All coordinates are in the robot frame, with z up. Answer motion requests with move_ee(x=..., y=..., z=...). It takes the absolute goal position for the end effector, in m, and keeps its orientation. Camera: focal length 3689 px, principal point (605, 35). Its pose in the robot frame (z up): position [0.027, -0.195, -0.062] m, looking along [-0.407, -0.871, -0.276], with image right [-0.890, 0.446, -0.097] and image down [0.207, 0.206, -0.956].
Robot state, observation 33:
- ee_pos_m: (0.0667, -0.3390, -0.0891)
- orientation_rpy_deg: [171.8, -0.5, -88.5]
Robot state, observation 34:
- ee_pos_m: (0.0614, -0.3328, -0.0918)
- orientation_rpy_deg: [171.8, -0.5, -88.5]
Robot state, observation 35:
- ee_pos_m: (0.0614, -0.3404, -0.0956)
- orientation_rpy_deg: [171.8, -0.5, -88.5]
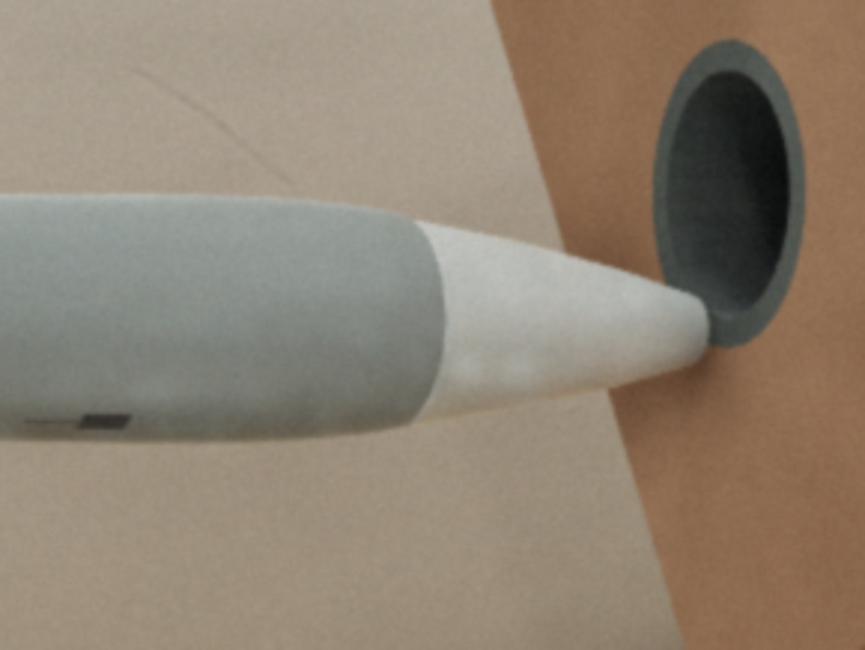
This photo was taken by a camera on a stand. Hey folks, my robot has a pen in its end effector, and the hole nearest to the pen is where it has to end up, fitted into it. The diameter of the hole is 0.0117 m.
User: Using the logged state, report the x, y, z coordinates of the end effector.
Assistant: (0.0614, -0.3404, -0.0956)
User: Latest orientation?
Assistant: [171.8, -0.5, -88.5]
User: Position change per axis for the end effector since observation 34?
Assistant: (0.0000, -0.0076, -0.0038)
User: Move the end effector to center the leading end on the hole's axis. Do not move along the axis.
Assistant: move_ee(x=0.0597, y=-0.3395, z=-0.0889)
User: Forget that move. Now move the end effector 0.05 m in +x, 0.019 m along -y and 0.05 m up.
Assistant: move_ee(x=0.1114, y=-0.3594, z=-0.0456)
